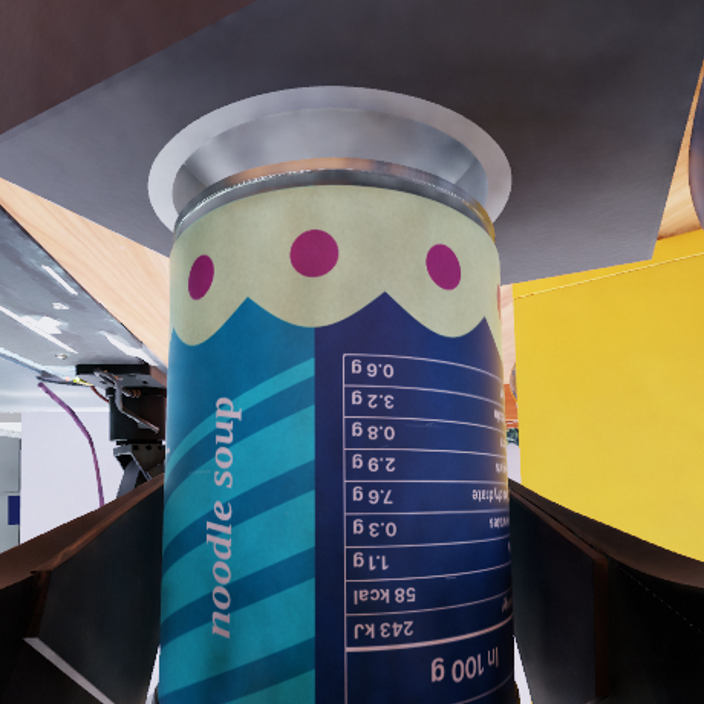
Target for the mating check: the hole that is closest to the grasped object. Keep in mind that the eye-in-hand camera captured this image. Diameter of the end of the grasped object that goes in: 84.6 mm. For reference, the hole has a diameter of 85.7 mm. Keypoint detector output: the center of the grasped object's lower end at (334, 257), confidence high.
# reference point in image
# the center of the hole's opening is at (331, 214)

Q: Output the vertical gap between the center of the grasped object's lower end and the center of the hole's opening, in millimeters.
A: 15.0 mm
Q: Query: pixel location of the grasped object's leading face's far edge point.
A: (335, 313)
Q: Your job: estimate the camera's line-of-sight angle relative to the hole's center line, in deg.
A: 63°
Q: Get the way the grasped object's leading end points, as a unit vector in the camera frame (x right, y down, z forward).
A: [0.00, -0.99, 0.10]
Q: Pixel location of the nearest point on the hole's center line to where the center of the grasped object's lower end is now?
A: (332, 266)
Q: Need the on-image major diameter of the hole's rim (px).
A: 316 px
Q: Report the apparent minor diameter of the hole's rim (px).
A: 164 px
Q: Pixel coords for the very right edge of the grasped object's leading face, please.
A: (489, 257)
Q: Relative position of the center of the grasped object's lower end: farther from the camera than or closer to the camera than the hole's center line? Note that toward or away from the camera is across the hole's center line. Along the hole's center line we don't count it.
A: Closer
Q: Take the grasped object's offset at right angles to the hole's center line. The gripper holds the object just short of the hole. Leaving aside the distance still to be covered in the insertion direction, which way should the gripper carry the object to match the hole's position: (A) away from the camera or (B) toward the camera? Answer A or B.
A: A
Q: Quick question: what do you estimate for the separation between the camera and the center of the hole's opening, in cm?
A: 16.0 cm
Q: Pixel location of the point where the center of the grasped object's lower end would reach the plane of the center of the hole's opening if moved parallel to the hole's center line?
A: (333, 204)
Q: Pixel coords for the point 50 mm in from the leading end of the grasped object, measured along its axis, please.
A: (335, 440)
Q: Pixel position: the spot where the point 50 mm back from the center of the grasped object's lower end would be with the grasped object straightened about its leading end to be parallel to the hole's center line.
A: (339, 441)
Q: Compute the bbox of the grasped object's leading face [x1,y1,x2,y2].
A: [174, 154, 494, 312]
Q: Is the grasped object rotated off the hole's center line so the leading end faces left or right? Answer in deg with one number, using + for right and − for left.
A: 1
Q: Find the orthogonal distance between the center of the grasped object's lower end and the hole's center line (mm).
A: 5.7 mm
